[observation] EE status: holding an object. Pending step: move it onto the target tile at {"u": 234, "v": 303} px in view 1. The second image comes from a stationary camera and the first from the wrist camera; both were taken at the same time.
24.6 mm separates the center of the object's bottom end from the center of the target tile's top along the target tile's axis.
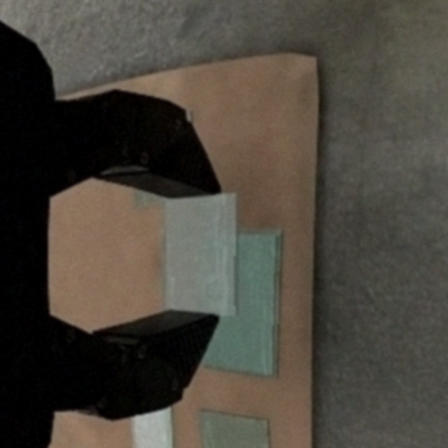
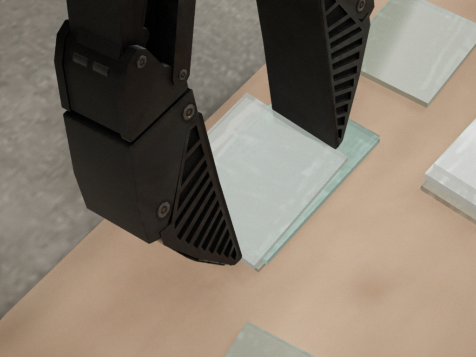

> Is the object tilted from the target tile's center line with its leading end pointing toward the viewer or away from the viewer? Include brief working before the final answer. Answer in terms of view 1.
If it were straight, the object would be seen about 34° from end-on
It's seen about 38° from end-on
Its rear end leans 38 - 34 = 4° away from the viewer, so its leading end points toward the viewer
Answer: toward

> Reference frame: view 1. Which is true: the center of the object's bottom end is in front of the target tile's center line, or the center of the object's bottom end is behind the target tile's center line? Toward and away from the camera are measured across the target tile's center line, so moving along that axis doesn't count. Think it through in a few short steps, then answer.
View 1: leading end at (199,254), target tile at (234,303)
View 2: leading end at (249,178), target tile at (279,166)
Let g be the gap along the axis, d the offset away from view 1's camera, and s the offset downward in view 1
s ≈ -25.9 mm
In view 1 it looks 11.4 mm out along the axis: 0.5 g + 0.86 d + 0.1 s = 11.4
In view 2 it looks -4.5 mm out along the axis: 0.6 g - 0.36 d + 0.72 s = -4.5
Solving: g = 24.7 mm, d = 1.9 mm
Answer: behind

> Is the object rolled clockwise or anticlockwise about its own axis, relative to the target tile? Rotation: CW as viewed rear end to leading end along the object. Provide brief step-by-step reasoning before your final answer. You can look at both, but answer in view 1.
Across its leading end, its midline runs from (200,312) to (201,196)
Matched to the target tile, that would run from (198,312) to (202,196)
So it's rolled about 2° anticlockwise
Answer: anticlockwise
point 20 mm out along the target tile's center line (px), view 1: (214,308)
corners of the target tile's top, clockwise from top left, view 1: (200,233), (276,235), (272,376), (198,364)
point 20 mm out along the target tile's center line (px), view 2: (280,133)
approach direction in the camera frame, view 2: [0.02, 0.58, 0.81]
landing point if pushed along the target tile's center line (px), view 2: (250,217)
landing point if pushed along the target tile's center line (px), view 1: (225,254)
